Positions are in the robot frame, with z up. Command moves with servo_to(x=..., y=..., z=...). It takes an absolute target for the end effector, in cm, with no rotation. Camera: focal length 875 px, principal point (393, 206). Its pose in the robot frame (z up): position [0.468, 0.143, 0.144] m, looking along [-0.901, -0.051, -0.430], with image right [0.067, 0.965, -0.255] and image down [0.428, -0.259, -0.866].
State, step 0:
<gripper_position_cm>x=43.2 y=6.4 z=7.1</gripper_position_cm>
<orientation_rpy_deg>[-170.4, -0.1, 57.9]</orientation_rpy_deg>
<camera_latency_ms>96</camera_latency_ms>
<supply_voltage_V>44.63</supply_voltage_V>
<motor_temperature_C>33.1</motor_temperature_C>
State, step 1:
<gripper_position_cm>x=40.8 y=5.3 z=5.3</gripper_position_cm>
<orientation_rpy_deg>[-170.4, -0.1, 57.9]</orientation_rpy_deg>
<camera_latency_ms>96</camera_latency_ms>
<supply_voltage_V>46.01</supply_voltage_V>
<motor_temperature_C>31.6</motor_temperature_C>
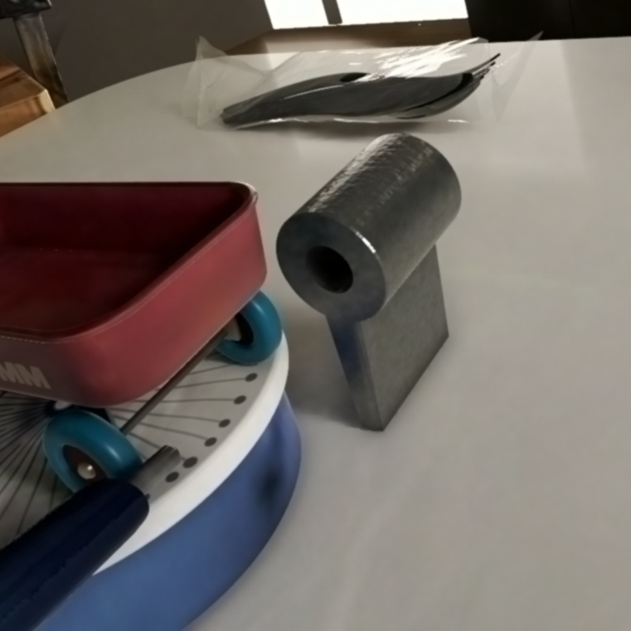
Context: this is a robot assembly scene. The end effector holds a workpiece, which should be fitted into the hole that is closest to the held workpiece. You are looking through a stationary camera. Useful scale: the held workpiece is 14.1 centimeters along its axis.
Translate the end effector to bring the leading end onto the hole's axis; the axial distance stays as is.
servo_to(x=40.6, y=5.1, z=5.3)

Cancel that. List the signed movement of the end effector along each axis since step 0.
x=-2.4 y=-1.1 z=-1.8

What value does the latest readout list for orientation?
[-170.4, -0.1, 57.9]
